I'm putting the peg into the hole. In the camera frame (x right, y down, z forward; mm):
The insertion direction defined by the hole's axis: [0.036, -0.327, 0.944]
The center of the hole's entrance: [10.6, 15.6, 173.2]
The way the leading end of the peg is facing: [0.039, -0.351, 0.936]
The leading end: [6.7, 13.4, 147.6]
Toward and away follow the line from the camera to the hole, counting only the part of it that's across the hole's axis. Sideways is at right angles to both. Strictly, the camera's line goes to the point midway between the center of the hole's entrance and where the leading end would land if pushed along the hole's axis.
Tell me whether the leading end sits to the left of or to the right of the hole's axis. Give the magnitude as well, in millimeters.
left, 2.5 mm

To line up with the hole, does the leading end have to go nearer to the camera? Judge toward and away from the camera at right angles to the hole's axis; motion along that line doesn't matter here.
no

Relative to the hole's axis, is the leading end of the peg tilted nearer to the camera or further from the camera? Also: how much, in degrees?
nearer, 1 degree

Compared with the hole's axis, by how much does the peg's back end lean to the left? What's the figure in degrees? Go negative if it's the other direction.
0
